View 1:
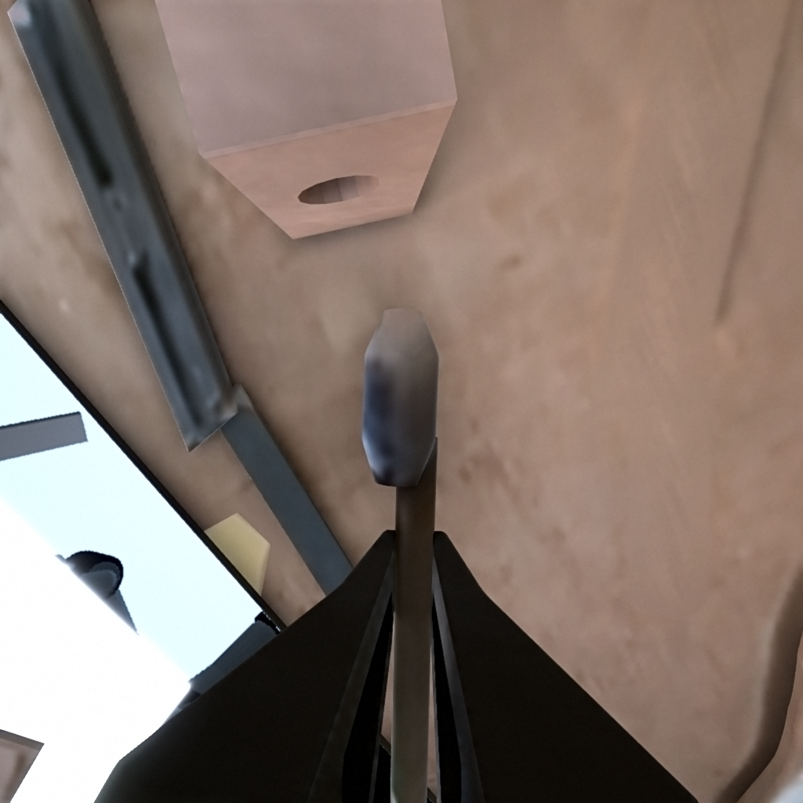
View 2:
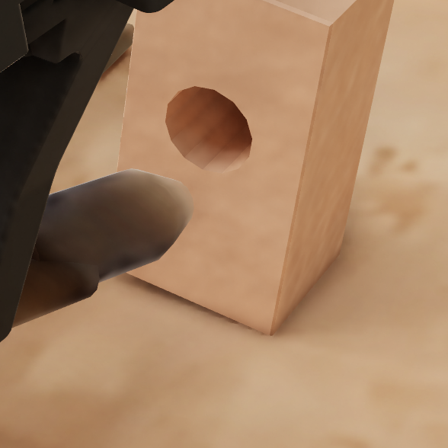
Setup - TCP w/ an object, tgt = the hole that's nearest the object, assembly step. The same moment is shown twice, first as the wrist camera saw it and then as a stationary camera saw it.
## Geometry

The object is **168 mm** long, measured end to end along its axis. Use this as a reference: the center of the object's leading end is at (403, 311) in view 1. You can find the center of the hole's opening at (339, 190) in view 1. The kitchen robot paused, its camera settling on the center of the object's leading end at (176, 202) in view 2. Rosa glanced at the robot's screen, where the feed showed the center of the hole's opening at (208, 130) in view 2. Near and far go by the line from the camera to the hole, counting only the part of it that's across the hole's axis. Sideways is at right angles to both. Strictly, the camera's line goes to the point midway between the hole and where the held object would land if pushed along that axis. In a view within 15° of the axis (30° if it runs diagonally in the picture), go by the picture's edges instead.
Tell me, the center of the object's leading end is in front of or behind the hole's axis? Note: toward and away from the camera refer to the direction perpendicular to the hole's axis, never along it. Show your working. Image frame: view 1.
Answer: View 1: leading end at (403, 311), hole at (339, 190)
View 2: leading end at (176, 202), hole at (208, 130)
Let g be the gap along the axis, d the offset away from view 1's camera, and s the offset to the right in view 1
s ≈ 8.5 mm
In view 1 it looks 28.1 mm out along the axis: 0.97 g + 0.25 d - 0.01 s = 28.1
In view 2 it looks 5.4 mm across the axis (down is positive): 0.52 d + 0.86 s = 5.4
Solving: g = 30.0 mm, d = -3.7 mm
Answer: in front

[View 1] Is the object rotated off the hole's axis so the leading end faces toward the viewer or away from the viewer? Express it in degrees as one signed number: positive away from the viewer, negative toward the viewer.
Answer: 10

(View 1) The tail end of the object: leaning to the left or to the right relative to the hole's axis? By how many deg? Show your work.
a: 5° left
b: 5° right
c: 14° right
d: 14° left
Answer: Leading end at (403, 311)
50 mm back along its center line: (397, 517)
If it were straight, that would be at (443, 500)
The difference has a component of 47.6 px to the left
At about 3.93 px/mm, that's 47.6 / 3.93 = 12.1 mm
Its tail end leans asin(12.1 / 50) = 14° that way, so its leading end points to the right
Answer: d

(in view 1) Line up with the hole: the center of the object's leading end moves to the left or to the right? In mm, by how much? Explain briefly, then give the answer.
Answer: Leading end at (403, 311), hole at (339, 190)
Gap along the axis ≈ 30.1 mm
Pushed straight in, it lands at (374, 178)
Its miss has a component of 37.2 px to the right
Scale that way ≈ 4.36 px/mm
Offset = 37.2 / 4.36 = 8.5 mm
Answer: left, 8.5 mm

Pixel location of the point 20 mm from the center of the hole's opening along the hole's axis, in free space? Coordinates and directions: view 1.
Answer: (359, 277)

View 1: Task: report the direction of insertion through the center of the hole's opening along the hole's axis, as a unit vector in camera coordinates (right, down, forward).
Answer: [-0.21, -0.95, -0.21]

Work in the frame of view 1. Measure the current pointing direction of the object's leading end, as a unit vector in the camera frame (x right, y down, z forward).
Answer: [0.03, -1.00, -0.04]

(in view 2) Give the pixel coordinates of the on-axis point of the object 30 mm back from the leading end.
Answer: (65, 243)

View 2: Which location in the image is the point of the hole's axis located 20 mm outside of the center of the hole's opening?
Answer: (160, 176)

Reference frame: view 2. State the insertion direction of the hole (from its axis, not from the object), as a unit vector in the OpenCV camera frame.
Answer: [0.42, -0.49, 0.76]

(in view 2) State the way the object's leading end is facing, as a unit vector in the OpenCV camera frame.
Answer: [0.59, -0.26, 0.76]

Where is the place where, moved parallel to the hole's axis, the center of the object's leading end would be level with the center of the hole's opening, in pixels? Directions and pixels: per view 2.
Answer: (247, 129)

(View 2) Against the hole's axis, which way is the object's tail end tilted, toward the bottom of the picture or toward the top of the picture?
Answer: up
